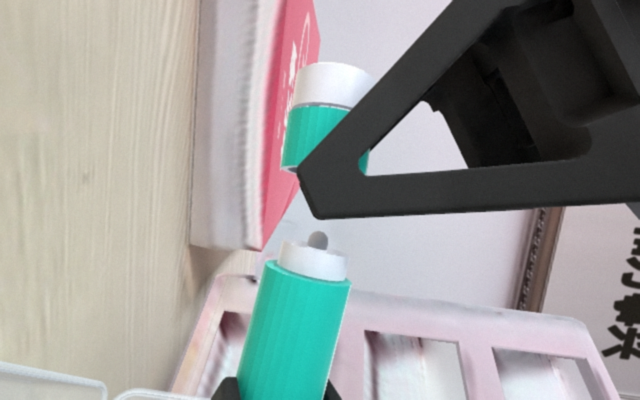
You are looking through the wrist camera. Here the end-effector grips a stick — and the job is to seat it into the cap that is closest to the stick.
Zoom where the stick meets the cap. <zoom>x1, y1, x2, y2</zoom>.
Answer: <zoom>130, 30, 500, 400</zoom>
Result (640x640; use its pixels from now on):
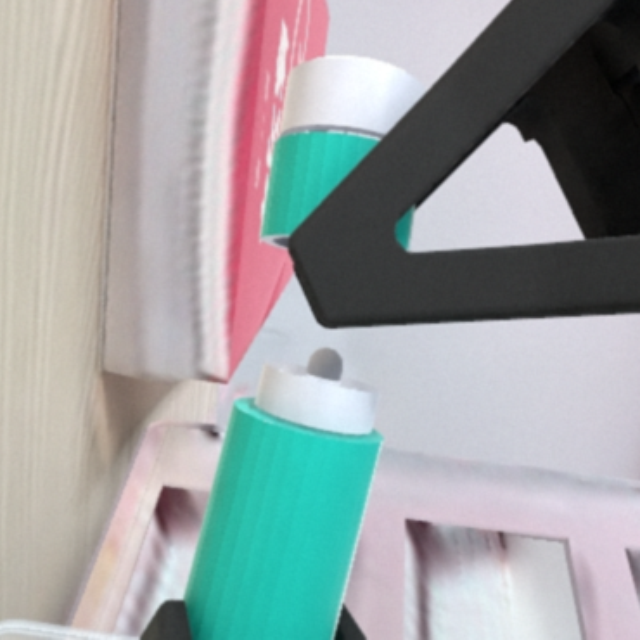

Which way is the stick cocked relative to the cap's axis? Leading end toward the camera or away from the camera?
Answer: toward

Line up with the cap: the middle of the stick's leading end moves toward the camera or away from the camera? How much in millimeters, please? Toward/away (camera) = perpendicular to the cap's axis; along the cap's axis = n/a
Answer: Hard to tell from this view: probably between 6 mm toward and 4 mm away. I'd look again from closer, or from another side.

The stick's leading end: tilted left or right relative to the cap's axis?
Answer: right

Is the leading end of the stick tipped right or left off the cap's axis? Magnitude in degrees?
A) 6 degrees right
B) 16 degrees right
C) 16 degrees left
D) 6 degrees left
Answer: A

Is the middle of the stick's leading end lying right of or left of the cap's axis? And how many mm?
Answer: 2 mm right

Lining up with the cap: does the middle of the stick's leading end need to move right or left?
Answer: left
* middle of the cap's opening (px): (334, 249)
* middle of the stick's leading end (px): (329, 347)
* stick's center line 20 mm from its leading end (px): (299, 466)
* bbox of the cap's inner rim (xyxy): [272, 236, 395, 260]
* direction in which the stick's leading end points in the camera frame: [0.25, -0.97, 0.03]
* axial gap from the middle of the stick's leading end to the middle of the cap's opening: 17 mm
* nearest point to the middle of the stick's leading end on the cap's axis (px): (320, 346)
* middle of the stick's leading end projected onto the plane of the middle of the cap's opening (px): (343, 248)
